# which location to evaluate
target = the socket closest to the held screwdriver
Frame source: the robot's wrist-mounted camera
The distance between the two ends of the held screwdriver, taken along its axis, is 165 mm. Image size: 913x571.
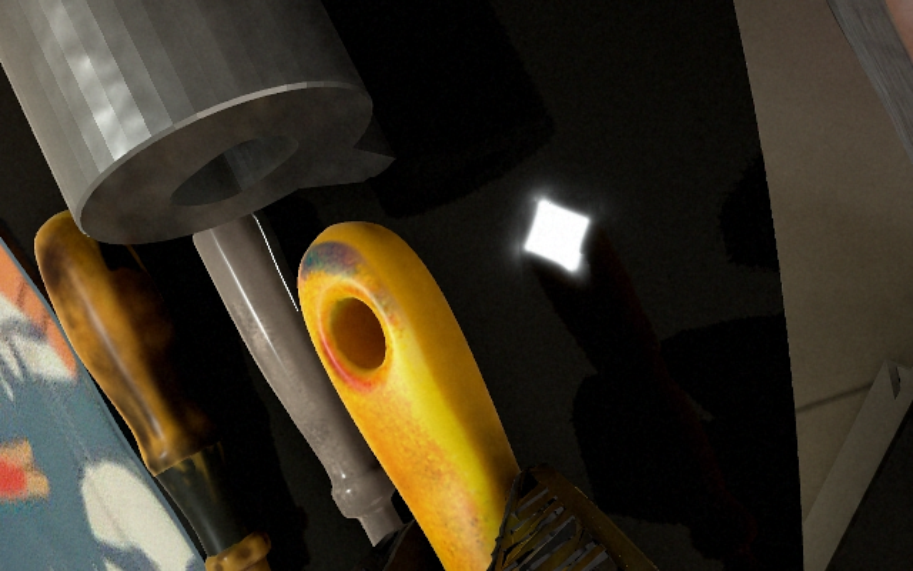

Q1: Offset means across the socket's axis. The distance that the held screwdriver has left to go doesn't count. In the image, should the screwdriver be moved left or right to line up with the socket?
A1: Left
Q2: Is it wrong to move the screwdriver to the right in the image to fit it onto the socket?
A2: Yes
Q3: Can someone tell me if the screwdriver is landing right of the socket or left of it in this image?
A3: It's landing right of it.
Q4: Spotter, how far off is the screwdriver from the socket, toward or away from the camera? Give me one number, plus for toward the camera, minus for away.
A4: +7.8 mm
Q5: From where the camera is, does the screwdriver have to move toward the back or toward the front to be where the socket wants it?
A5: back
